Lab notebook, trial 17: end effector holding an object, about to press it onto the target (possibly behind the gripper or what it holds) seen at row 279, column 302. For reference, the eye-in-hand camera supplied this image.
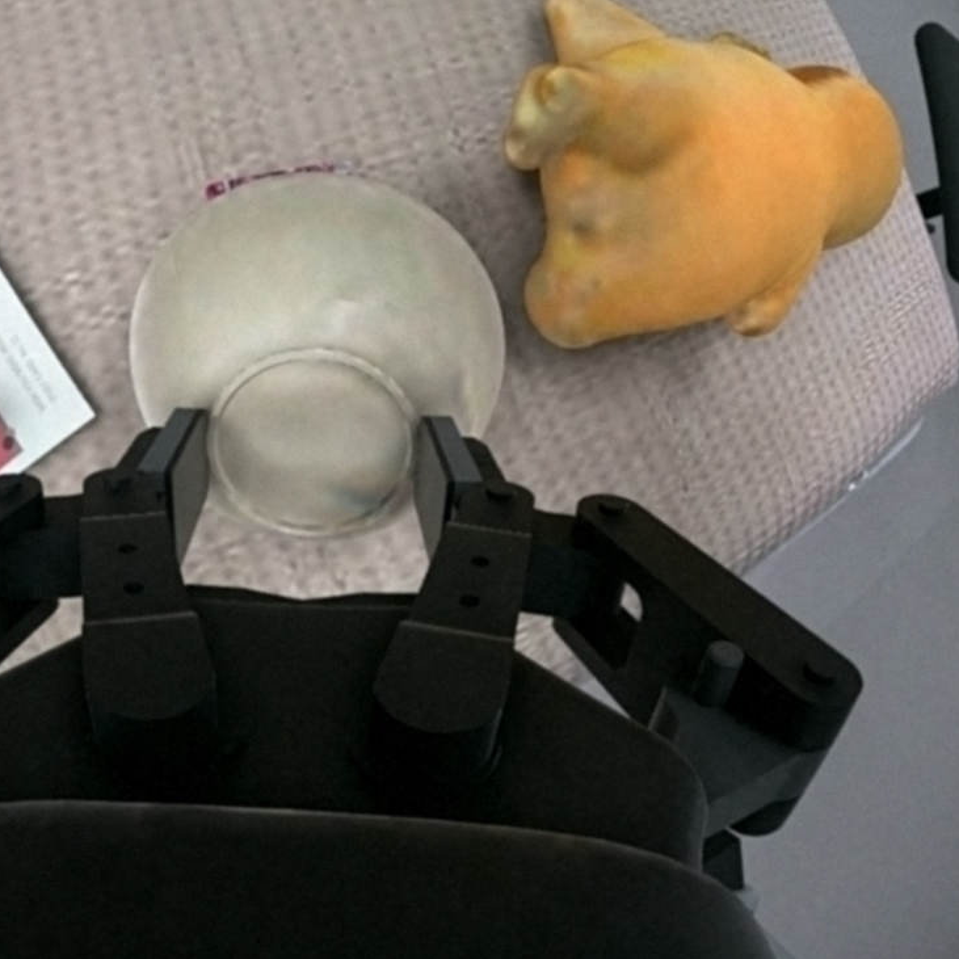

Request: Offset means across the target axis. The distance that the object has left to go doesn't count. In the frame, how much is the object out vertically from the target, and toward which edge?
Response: 33 mm, toward the bottom edge
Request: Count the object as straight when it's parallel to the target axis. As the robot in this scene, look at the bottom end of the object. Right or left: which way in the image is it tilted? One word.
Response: right
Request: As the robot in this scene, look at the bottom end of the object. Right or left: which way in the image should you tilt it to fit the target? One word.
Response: left
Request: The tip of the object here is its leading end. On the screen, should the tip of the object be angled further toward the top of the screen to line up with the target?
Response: No
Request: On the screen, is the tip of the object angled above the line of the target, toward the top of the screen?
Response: Yes
